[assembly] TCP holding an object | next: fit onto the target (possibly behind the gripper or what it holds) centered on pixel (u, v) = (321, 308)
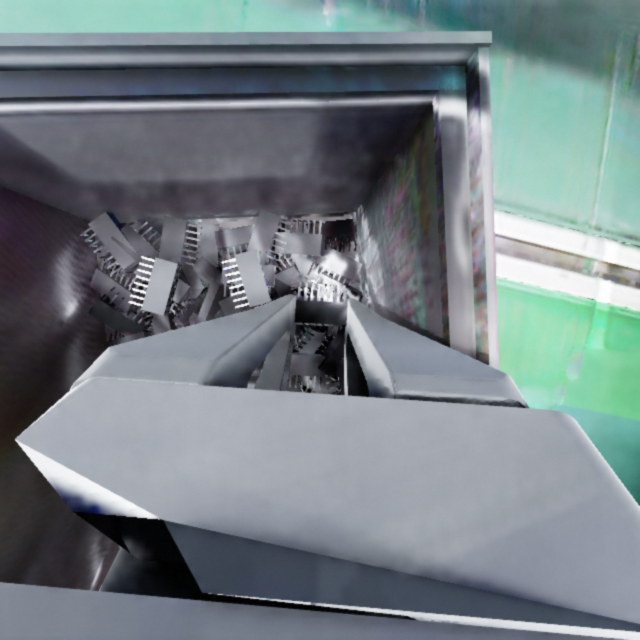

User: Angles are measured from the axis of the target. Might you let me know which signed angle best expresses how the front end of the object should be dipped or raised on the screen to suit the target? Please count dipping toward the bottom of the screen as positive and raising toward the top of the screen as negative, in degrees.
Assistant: -12.6°
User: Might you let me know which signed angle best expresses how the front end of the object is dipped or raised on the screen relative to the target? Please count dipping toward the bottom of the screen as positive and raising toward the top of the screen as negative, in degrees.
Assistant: +12.6°
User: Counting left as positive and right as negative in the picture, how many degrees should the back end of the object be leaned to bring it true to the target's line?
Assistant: -13.2°
